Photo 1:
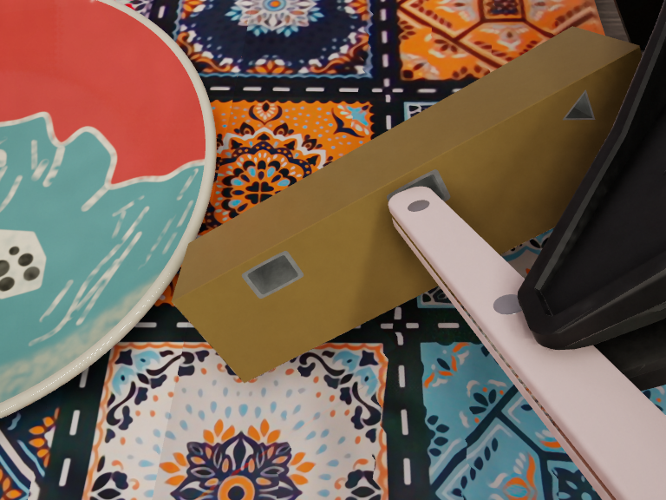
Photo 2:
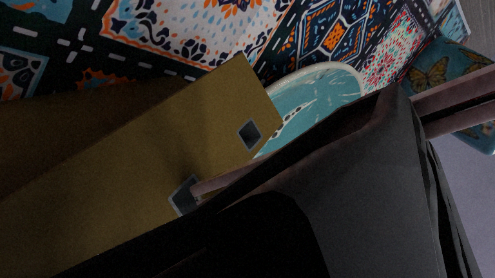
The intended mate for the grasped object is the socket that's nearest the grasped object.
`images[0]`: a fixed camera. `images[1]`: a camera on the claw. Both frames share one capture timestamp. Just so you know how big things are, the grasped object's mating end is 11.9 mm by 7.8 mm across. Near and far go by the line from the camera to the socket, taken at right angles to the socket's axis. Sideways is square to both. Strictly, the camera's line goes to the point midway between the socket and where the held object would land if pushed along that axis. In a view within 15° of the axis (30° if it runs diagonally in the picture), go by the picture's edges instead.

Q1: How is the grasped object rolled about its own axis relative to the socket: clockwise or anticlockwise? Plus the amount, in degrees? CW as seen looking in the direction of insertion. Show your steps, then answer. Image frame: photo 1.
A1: Across its leading end, its midline runs from (391, 208) to (422, 196)
Matched to the socket, that would run from (392, 210) to (421, 193)
So it's rolled about 12° clockwise
Answer: Clockwise, 12°
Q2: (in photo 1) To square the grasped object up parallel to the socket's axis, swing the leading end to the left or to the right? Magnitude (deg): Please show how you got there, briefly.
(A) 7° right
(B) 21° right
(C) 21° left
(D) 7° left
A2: Leading end at (406, 202)
50 mm back along its center line: (494, 301)
If it were straight, that would be at (461, 311)
The difference has a component of 34.4 px to the right
At about 5.41 px/mm, that's 34.4 / 5.41 = 6.4 mm
Its rear end leans asin(6.4 / 50) = 7° that way, so its leading end points to the left
Answer: A
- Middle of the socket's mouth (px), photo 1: (418, 196)
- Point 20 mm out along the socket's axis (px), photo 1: (437, 230)
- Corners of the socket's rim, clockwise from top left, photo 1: (391, 195), (433, 173), (445, 198), (404, 219)
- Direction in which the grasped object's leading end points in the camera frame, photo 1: [-0.22, -0.45, 0.87]
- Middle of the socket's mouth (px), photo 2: (189, 198)
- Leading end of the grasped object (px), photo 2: (201, 194)
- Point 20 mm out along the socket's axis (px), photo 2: (237, 180)
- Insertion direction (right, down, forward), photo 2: [-0.75, 0.34, 0.57]
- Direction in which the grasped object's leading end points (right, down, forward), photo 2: [-0.68, 0.31, 0.67]
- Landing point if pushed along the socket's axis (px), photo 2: (197, 195)
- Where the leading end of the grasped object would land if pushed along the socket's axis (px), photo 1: (405, 199)
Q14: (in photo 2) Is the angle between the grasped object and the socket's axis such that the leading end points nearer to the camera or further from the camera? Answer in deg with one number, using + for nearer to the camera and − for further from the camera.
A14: -8
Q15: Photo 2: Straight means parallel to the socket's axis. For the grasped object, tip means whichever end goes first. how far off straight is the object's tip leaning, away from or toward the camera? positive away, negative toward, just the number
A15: +8°
